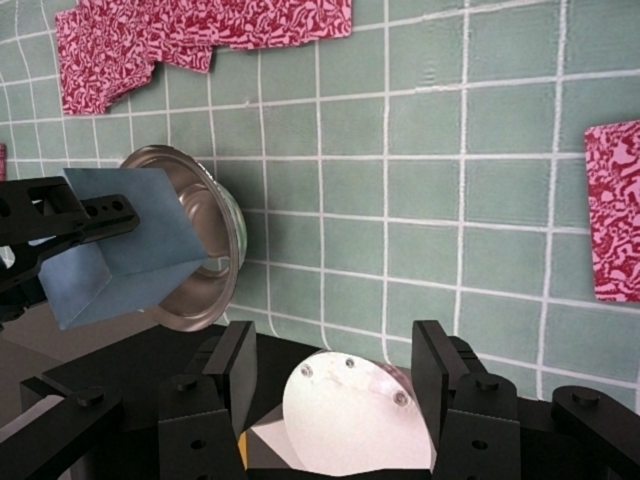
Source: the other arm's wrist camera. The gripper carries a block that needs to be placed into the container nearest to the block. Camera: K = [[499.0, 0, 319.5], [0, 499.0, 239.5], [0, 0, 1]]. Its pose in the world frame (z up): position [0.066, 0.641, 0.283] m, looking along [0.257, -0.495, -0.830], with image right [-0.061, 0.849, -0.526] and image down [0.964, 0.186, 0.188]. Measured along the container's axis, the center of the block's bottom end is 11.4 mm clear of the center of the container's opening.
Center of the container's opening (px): [166, 241]
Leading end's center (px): [159, 238]
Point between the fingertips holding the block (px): [101, 244]
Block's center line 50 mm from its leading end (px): [91, 247]
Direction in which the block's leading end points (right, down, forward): [0.56, -0.11, 0.82]
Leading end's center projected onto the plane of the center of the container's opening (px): [172, 235]
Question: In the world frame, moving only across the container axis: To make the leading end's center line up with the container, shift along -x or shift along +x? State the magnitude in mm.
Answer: +x, 5.3 mm
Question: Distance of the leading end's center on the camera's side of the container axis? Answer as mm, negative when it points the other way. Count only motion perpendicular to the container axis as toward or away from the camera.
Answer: +8.1
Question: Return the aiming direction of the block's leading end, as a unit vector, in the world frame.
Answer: [0.07, 0.05, -1.00]
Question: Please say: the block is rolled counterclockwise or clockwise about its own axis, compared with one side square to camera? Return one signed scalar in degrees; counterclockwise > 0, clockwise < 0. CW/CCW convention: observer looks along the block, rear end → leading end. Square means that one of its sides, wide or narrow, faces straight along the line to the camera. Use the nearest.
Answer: +26.7
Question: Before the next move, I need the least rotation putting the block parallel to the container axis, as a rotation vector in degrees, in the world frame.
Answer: [-3, 4, 0]
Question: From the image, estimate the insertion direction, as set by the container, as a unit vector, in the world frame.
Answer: [0.00, 0.00, -1.00]
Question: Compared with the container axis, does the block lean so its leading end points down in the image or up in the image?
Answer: Down
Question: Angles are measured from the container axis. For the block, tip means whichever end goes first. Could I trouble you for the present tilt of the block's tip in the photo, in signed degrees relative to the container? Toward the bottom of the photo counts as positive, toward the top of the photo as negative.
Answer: +4.7°
